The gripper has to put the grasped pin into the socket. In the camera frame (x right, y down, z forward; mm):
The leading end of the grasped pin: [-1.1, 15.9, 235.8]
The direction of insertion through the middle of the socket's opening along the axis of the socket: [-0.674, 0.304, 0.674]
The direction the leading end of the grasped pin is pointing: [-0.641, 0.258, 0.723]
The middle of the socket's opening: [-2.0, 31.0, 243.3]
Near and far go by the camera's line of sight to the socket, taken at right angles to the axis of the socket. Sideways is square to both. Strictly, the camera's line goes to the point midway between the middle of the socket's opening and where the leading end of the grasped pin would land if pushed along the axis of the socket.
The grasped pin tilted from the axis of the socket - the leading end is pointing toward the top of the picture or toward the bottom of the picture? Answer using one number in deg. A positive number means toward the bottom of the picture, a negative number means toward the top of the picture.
-2
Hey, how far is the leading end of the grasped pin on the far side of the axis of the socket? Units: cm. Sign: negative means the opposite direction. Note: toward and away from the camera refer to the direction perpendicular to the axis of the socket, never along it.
-0.2
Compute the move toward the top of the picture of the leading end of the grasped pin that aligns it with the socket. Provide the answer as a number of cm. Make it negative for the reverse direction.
-1.3
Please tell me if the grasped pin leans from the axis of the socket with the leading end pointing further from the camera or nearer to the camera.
further
